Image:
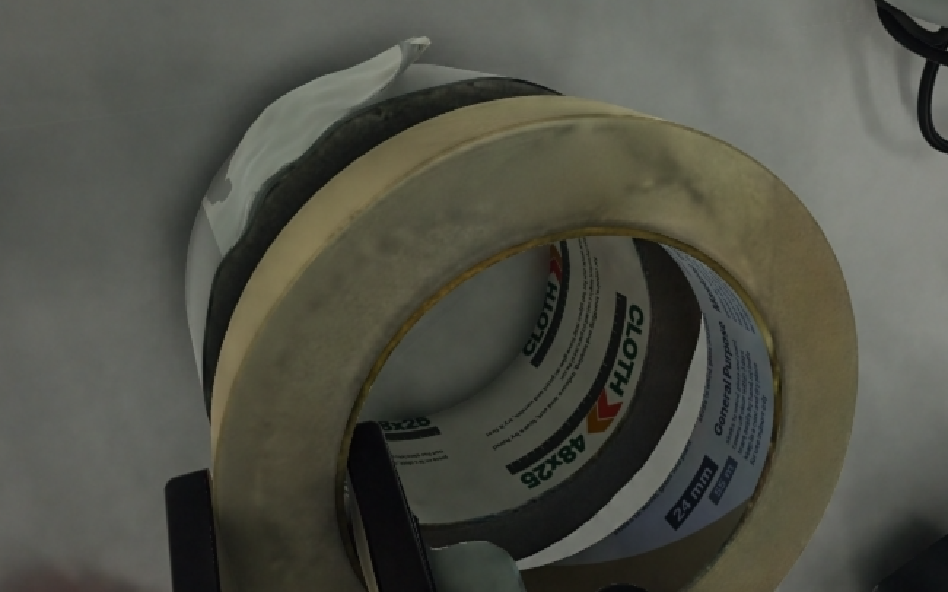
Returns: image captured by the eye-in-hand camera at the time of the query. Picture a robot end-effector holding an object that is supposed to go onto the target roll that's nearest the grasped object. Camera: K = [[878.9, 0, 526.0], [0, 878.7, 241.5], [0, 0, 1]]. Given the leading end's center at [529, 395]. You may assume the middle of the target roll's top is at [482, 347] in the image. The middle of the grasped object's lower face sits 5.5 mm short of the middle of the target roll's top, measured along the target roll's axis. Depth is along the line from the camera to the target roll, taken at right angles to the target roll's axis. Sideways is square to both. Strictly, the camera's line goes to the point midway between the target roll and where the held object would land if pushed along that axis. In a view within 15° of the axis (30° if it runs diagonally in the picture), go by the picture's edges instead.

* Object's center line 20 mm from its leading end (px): [569, 444]
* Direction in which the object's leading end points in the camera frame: [-0.35, -0.27, 0.90]
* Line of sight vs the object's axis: 33.0°
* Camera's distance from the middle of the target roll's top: 17.2 cm
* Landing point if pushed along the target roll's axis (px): [518, 385]
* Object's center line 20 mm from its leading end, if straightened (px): [576, 440]
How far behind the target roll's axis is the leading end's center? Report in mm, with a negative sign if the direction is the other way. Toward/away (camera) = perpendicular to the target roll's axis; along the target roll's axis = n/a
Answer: 12.0
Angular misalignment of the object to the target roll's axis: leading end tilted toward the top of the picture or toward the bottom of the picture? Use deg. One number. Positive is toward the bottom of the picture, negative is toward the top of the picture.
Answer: -3.7
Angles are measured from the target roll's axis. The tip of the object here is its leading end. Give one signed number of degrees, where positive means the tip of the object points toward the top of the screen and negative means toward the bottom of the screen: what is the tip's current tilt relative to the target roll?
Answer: 3.7
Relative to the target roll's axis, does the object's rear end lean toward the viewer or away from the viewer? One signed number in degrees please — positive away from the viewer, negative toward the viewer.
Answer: -1.3
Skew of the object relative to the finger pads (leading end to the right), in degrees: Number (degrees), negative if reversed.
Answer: -0.5
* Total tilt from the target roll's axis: 3.9°
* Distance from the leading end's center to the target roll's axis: 12.1 mm
